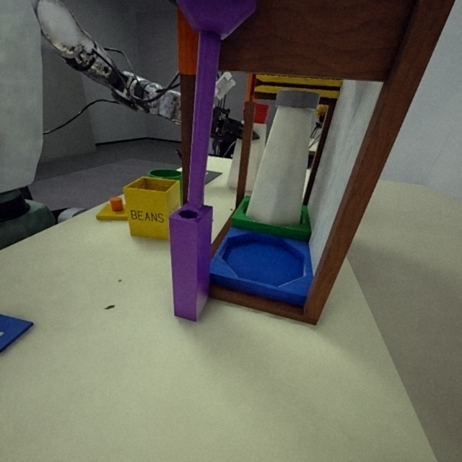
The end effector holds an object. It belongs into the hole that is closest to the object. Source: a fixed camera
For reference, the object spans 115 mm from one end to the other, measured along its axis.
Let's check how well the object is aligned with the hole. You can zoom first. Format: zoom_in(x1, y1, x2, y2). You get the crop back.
zoom_in(120, 140, 220, 240)
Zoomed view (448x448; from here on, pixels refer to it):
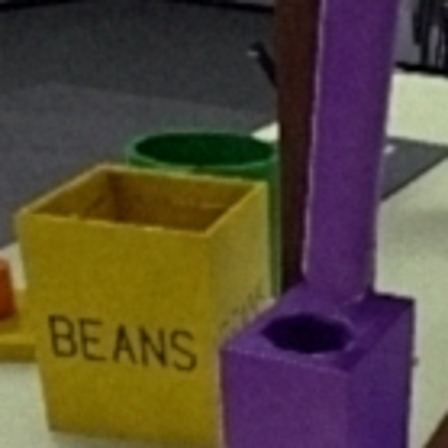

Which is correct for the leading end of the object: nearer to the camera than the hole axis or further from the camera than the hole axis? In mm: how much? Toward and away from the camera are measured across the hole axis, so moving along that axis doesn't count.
2.9 mm nearer

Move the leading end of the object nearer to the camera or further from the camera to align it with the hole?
Further

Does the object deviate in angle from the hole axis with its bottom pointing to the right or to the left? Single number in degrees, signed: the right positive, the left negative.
-4

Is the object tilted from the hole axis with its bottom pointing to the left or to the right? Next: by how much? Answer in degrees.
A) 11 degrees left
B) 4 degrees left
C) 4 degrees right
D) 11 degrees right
B

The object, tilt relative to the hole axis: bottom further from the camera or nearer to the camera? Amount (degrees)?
4 degrees further

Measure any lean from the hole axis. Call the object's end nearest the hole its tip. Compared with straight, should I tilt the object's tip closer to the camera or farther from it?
Closer to the camera.
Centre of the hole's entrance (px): x=310, y=332
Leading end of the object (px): x=335, y=294
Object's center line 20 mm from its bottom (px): x=347, y=157
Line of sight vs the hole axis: 65 degrees
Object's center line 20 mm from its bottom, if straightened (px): x=336, y=153
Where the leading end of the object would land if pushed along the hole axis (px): x=335, y=341
